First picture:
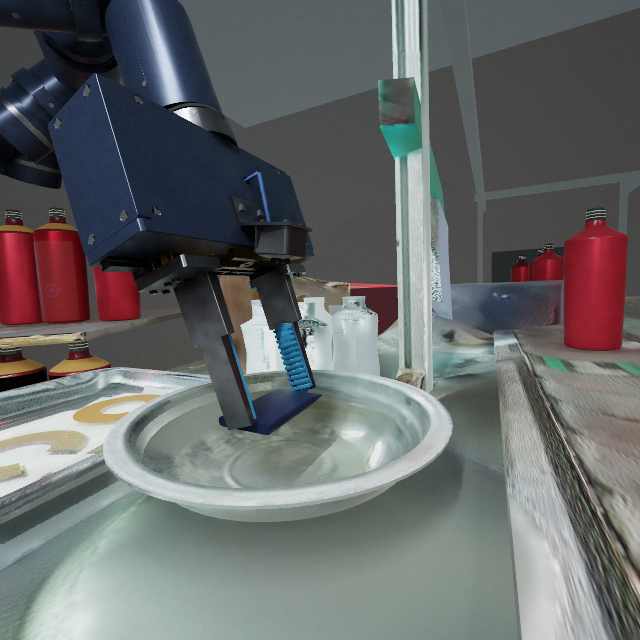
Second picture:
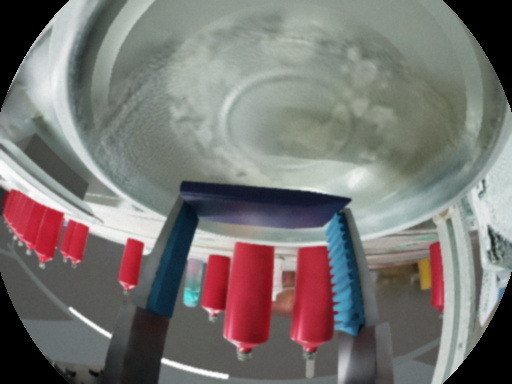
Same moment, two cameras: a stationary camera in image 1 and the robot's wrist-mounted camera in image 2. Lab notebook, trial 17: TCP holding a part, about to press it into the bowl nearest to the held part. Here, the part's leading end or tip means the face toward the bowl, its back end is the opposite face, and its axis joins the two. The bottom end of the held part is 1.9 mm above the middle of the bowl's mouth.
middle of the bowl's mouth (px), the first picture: (287, 409)
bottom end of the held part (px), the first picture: (272, 412)
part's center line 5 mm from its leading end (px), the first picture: (272, 405)
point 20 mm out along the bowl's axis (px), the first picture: (285, 379)
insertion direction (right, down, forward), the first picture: [0.04, 1.00, 0.09]
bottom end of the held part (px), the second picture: (257, 203)
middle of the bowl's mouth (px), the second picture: (288, 203)
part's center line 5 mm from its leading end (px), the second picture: (256, 214)
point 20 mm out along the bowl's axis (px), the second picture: (286, 247)
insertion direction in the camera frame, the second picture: [0.09, -0.89, 0.46]
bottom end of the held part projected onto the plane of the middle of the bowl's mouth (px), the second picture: (258, 199)
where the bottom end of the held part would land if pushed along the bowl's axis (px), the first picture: (272, 415)
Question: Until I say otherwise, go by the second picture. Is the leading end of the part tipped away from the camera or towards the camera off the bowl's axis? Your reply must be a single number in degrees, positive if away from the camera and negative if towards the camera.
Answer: -1
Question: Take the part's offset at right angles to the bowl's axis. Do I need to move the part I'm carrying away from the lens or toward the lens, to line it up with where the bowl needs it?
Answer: I need to move it away from the lens.
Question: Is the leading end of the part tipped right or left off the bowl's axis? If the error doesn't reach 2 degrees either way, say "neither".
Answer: neither
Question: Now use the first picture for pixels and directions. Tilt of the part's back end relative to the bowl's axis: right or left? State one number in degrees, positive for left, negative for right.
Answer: 0
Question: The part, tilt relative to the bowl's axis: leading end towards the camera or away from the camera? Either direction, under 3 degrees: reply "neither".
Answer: neither
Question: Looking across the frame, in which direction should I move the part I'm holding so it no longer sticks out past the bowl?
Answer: To the right.
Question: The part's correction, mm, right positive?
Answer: 9.5 mm
